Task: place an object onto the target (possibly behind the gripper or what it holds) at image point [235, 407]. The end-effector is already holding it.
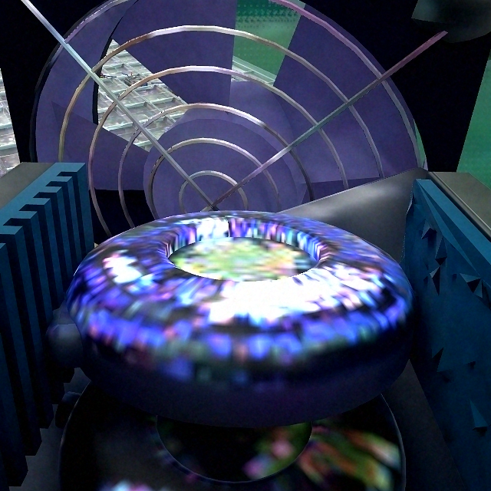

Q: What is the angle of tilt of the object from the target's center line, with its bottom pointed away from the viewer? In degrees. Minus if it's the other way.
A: -13
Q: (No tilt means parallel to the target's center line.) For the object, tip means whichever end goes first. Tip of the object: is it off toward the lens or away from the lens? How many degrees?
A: Toward the lens, 13°
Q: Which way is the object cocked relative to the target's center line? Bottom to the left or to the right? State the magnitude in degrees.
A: 1 degree right
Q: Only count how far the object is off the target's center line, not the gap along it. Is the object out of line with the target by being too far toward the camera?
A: No
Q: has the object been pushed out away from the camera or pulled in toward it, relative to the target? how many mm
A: pushed out away from the camera, 9.7 mm
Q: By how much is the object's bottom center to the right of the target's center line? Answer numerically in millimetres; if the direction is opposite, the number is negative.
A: 0.3
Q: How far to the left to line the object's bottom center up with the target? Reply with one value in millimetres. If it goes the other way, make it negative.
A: 0.3
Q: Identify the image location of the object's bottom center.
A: (240, 327)
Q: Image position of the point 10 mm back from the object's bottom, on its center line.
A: (242, 260)
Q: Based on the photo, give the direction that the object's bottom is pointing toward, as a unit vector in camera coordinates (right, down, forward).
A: [-0.03, 0.93, 0.36]
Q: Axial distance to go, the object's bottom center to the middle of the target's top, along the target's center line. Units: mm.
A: 4.9 mm
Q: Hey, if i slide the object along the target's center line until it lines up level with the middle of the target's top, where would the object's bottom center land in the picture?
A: (239, 352)
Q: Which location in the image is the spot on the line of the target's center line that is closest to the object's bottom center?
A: (236, 380)
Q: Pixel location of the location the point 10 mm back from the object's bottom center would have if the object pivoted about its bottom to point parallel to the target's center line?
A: (243, 268)
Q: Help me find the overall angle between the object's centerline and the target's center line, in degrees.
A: 13
